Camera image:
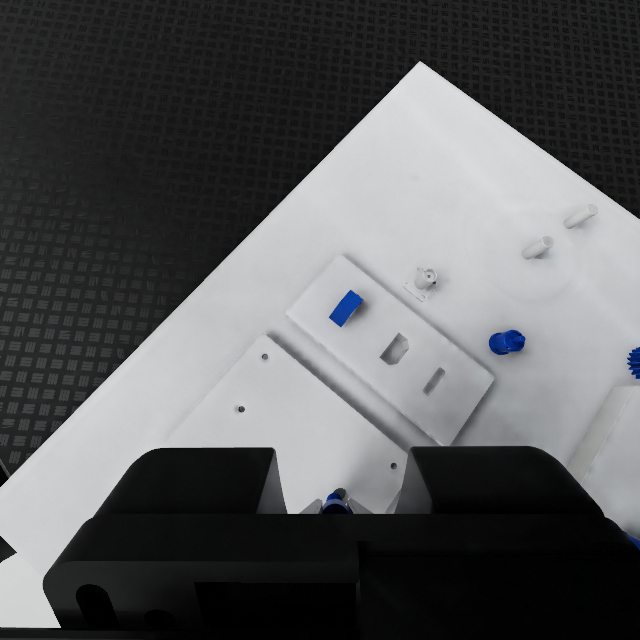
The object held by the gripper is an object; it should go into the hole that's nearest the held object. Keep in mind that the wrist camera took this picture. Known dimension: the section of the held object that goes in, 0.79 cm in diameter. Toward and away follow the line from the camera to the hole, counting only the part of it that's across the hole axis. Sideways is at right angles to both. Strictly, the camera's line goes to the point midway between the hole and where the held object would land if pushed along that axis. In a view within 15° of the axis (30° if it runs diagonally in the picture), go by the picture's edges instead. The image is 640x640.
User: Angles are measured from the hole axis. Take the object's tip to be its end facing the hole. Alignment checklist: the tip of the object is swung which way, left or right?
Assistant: right
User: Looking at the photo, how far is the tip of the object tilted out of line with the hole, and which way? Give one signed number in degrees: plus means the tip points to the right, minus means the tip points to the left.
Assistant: 4.5°
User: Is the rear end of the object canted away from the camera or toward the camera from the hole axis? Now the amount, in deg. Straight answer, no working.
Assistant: Toward, 4.4 degrees
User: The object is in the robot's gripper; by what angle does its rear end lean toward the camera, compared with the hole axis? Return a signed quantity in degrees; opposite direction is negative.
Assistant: +4.4
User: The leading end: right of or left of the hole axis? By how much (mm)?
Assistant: Left, 4 mm
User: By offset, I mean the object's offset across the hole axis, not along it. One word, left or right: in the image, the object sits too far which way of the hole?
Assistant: left
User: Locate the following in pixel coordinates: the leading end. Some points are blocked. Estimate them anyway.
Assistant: (334, 501)
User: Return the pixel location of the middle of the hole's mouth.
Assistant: (340, 497)
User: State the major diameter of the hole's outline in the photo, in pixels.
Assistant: 18 px
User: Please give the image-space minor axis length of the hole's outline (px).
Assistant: 16 px
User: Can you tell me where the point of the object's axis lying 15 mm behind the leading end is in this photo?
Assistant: (334, 510)
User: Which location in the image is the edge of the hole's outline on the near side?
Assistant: (337, 488)
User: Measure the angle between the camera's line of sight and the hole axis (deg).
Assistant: 17.7 degrees
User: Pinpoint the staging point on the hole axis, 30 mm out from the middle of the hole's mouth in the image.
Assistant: (350, 519)
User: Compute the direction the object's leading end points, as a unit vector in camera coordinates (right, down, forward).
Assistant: [0.03, 0.25, 0.97]
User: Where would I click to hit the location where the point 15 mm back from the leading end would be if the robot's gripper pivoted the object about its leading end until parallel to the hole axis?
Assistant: (338, 512)
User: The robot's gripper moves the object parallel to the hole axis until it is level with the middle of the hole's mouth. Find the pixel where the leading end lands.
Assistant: (333, 497)
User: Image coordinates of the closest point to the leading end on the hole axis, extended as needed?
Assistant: (341, 500)
